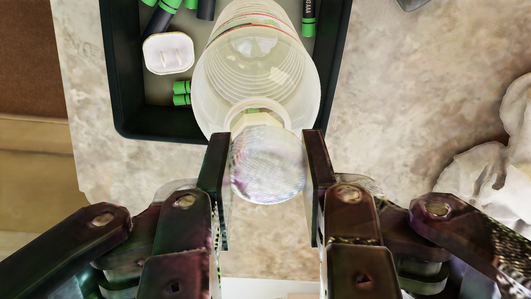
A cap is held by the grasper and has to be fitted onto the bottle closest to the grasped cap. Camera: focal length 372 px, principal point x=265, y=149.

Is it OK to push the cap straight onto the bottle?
No. Swing the cap's back end 10 degrees toward the camera, pivoting on its leading end. Move the cap 2.9 mm left and 3.4 mm away from the camera. Then push it straight on.
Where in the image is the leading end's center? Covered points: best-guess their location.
x=266, y=157
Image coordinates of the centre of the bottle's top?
x=258, y=145
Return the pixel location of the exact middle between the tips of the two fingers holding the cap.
x=266, y=153
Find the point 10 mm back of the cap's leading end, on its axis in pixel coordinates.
x=267, y=177
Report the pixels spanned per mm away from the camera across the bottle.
2.3
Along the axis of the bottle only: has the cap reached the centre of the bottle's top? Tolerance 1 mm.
no
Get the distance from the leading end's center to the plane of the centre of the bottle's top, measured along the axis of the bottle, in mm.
14.7
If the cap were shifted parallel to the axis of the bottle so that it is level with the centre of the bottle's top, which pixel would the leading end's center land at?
x=265, y=137
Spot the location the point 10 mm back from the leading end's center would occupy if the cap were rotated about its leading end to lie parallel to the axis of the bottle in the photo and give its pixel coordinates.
x=267, y=172
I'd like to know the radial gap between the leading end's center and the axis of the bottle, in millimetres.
4.4
